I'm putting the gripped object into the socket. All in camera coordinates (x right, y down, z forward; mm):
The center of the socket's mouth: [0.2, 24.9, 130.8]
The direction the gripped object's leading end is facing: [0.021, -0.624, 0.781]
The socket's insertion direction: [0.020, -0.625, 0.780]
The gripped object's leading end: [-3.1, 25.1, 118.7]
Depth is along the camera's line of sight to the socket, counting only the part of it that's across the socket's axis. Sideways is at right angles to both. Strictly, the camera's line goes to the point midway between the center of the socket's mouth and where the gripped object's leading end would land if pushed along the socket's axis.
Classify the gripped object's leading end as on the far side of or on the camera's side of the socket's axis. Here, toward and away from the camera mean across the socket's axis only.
camera's side

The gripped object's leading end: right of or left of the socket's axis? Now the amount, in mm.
left, 3.3 mm

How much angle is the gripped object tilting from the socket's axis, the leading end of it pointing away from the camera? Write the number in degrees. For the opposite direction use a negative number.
0

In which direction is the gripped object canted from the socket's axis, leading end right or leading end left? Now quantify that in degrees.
0°
